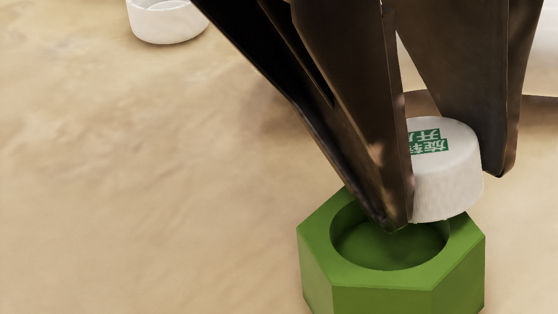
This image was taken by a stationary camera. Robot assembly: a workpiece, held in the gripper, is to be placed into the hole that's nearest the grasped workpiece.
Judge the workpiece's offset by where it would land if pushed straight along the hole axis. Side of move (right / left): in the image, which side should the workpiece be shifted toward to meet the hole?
Left
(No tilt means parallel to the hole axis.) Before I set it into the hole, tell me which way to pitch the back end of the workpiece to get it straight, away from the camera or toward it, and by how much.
Toward the camera by 7°
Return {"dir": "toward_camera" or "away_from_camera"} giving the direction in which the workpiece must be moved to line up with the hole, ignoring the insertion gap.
{"dir": "toward_camera"}
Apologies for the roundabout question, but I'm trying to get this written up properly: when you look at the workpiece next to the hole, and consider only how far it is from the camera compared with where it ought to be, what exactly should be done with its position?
Move it closer to the camera
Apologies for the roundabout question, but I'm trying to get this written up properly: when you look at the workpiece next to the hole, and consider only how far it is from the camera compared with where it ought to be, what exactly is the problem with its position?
It's too far from the camera
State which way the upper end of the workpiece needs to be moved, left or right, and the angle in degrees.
Right, 5 degrees
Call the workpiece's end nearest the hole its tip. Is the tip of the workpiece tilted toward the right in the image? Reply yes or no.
yes
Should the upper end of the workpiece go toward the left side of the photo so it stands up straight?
No
